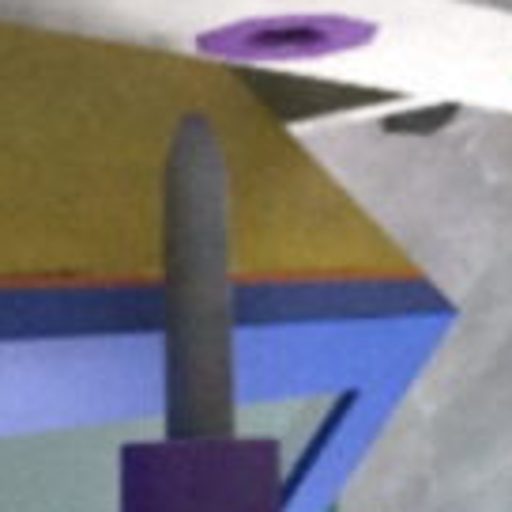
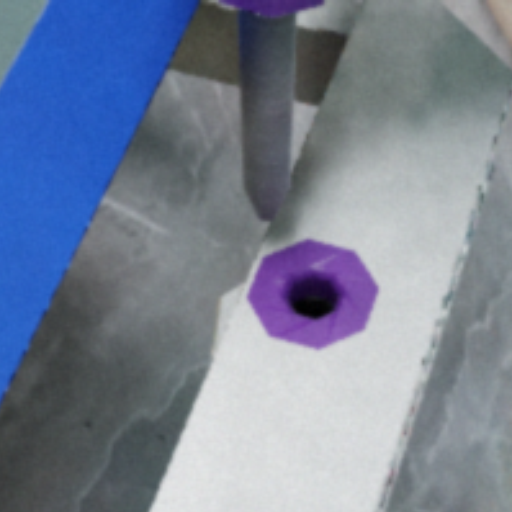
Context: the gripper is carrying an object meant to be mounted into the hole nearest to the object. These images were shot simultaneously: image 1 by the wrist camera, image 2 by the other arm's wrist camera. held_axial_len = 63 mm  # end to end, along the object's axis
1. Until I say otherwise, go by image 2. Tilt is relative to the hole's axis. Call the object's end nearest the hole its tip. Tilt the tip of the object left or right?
Right

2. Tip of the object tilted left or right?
Left

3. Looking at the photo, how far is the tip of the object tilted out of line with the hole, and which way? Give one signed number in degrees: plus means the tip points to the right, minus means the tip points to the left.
-4°

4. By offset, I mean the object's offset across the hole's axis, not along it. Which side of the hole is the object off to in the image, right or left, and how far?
Left, 5.7 mm

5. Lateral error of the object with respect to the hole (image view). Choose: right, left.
Left

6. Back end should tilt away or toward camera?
toward

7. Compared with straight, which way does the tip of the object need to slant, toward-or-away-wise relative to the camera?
Away from the camera

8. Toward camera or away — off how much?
7.4 mm away from the camera.

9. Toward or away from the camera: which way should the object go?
Toward the camera

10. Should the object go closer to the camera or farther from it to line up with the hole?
Closer
